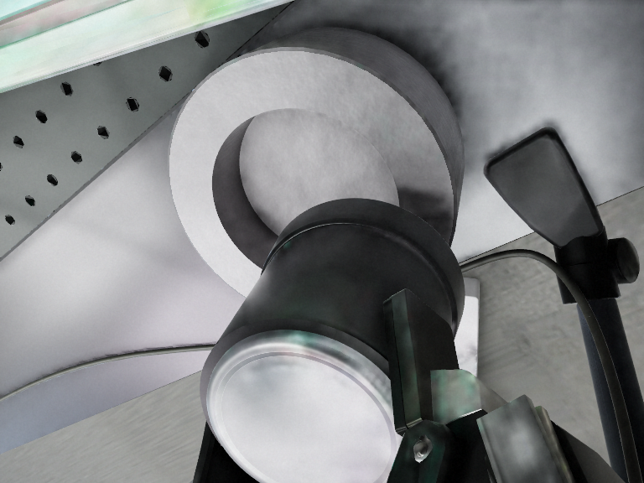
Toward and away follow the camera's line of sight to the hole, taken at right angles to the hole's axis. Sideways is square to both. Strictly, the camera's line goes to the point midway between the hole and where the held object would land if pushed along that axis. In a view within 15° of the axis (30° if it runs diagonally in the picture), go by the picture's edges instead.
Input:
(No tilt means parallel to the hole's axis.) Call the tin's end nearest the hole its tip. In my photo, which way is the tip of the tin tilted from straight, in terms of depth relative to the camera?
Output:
Away from the camera
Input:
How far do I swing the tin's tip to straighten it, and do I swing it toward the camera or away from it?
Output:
6°, toward the camera
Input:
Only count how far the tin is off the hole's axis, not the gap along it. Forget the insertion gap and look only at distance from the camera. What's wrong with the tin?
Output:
Too far from the camera.
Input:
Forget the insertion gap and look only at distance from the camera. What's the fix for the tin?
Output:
Move it toward the camera.
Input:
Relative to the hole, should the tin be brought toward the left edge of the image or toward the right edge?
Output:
It should be brought toward the left edge.
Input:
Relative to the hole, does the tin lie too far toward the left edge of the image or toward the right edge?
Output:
It lies too far toward the right edge.
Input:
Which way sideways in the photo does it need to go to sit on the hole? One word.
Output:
left
